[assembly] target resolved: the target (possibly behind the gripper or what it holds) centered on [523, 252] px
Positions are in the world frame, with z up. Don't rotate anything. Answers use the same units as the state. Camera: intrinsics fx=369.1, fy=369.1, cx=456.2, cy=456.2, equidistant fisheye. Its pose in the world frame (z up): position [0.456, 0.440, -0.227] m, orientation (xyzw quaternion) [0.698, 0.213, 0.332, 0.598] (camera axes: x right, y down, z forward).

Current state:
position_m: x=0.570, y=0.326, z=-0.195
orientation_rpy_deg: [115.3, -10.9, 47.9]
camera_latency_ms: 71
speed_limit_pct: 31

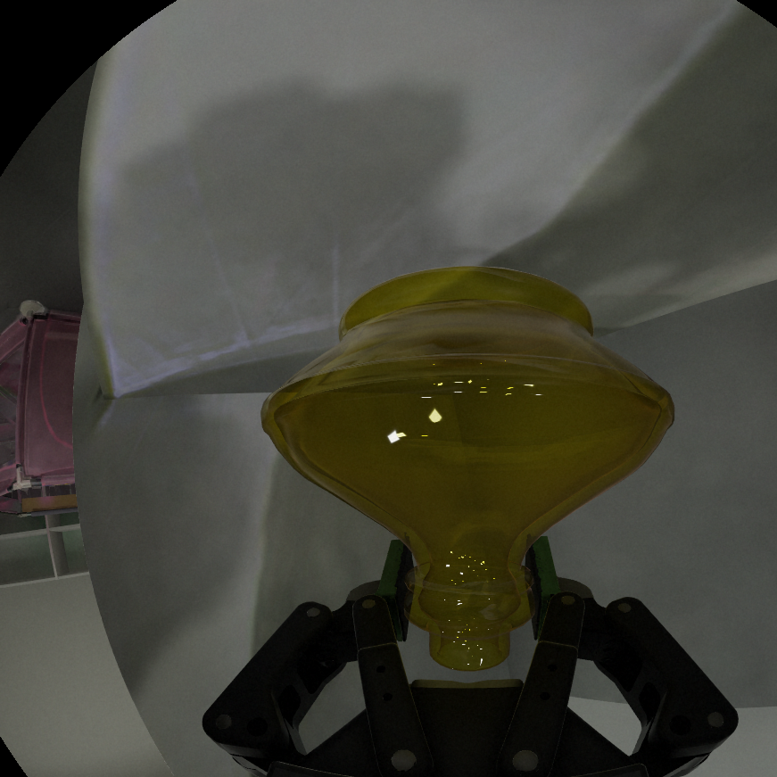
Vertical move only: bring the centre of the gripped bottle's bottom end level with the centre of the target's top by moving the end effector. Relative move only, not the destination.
x=0.000, y=0.000, z=-0.020

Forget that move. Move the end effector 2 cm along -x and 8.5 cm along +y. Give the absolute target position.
x=0.550, y=0.411, z=-0.195
